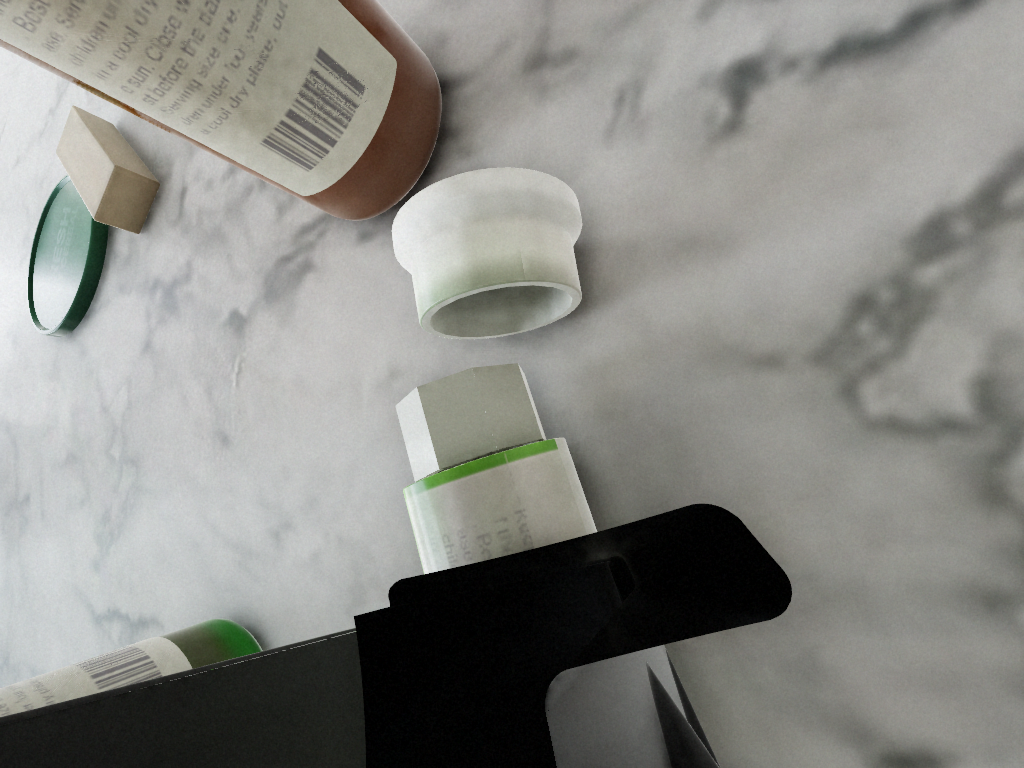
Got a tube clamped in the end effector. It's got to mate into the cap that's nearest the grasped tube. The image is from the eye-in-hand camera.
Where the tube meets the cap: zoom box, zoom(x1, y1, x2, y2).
zoom(270, 170, 730, 630)
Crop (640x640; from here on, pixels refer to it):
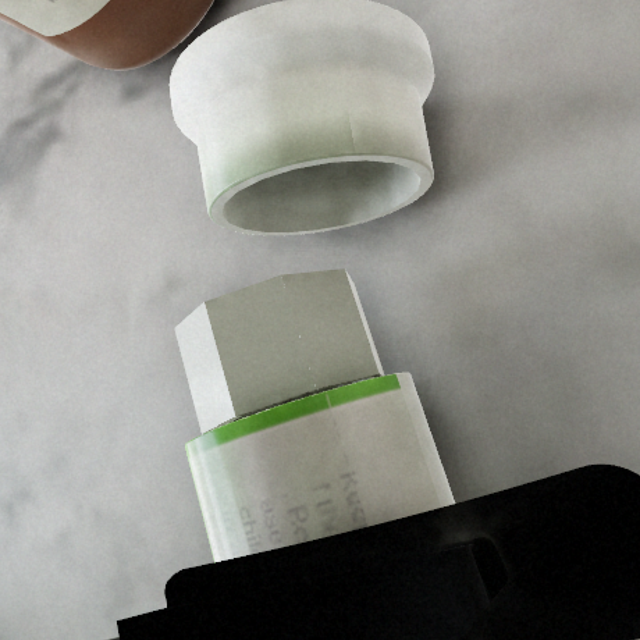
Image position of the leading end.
[268, 304]
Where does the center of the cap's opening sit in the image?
[322, 201]
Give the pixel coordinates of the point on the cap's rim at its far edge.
[321, 229]
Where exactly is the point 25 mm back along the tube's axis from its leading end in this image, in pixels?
[326, 498]
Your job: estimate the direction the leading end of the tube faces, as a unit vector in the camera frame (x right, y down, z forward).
[-0.30, -0.93, 0.22]
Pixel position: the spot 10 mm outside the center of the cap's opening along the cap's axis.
[335, 277]
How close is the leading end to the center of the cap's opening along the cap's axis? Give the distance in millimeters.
11.6 mm
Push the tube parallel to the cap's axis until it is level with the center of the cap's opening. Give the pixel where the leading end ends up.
[255, 218]
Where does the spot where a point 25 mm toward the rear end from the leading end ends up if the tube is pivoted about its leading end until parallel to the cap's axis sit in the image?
[298, 504]
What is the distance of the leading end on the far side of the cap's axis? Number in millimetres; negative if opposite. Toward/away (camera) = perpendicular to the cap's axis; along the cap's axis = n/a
3.0
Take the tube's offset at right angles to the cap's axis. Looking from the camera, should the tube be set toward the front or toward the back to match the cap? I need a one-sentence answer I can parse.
It should be set toward the front.
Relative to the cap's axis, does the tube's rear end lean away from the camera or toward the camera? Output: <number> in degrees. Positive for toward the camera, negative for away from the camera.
4
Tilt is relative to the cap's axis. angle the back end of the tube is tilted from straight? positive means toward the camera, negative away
+4°
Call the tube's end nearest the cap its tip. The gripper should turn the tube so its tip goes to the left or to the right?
So the tip goes to the right.
